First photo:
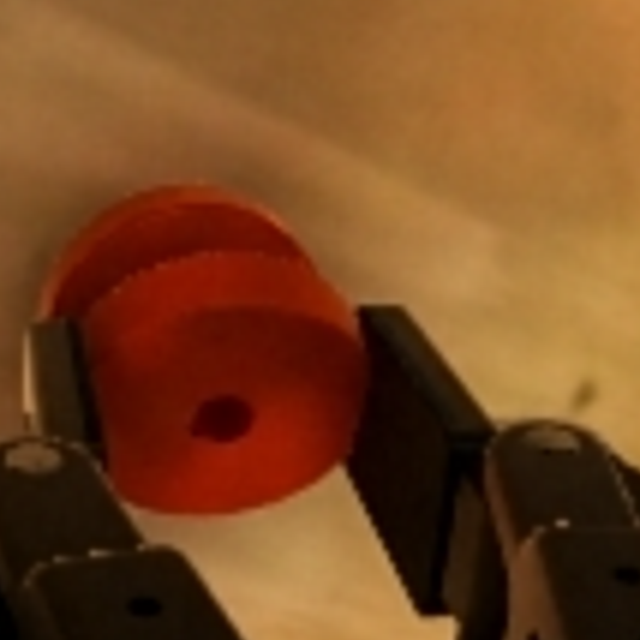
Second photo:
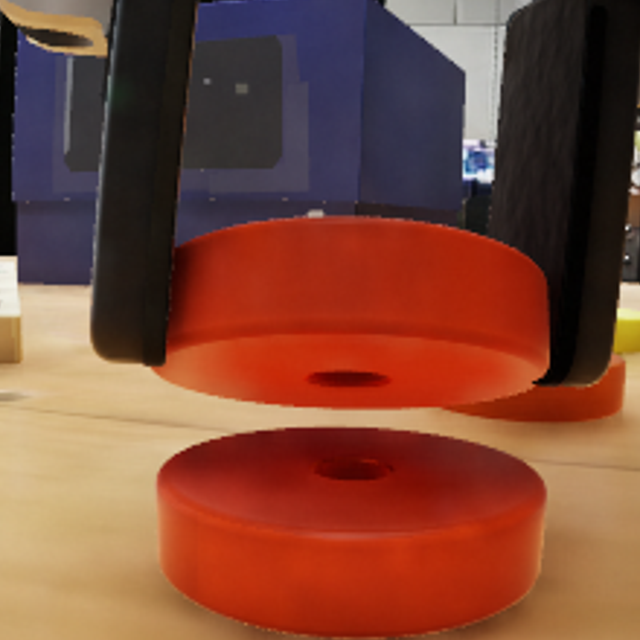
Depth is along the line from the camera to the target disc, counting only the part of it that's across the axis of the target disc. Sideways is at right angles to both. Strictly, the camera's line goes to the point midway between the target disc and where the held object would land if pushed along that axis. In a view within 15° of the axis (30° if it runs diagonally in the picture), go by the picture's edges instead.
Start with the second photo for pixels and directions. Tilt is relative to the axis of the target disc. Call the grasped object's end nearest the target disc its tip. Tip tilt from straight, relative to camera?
21° toward the camera.
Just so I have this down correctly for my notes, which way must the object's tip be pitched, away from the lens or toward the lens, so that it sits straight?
Away
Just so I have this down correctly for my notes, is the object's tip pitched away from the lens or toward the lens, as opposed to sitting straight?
Toward
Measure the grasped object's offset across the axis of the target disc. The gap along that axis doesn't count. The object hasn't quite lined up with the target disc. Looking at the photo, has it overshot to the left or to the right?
It has overshot to the left.
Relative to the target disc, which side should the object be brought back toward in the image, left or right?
Right
